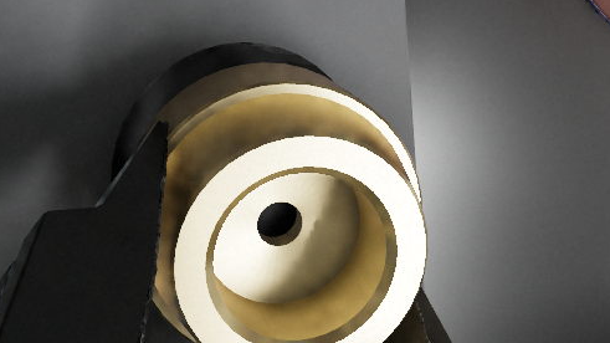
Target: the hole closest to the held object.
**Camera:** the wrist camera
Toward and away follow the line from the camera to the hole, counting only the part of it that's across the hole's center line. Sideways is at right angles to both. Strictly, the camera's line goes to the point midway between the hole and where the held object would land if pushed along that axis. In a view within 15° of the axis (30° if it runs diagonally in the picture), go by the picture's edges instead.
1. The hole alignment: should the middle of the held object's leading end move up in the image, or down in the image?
Up
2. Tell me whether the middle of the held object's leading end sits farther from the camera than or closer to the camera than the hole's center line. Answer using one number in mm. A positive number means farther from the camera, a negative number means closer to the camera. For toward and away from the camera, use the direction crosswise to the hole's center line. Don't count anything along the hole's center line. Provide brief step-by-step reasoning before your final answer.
Leading end at (260, 193), hole at (244, 175)
Gap along the axis ≈ 5.4 mm
Pushed straight in, it lands at (250, 187)
Its miss has a component of 11.4 px farther from the camera
Scale that way ≈ 6.02 px/mm
Offset = 11.4 / 6.02 = 1.9 mm
Answer: +1.9
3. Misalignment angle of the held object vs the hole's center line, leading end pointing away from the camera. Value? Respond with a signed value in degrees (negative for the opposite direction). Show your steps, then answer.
Leading end at (260, 193)
20 mm back along its center line: (290, 241)
If it were straight, that would be at (306, 221)
The difference has a component of 3.6 px closer to the camera
At about 7.08 px/mm, that's 3.6 / 7.08 = 0.5 mm
Its rear end leans asin(0.5 / 20) = 1° that way, so its leading end points farther from the camera
Answer: +1
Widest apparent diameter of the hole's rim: 266 px
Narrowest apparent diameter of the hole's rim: 250 px
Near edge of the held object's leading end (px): (146, 126)
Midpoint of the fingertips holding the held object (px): (274, 198)
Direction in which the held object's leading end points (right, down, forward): [-0.20, -0.23, 0.95]
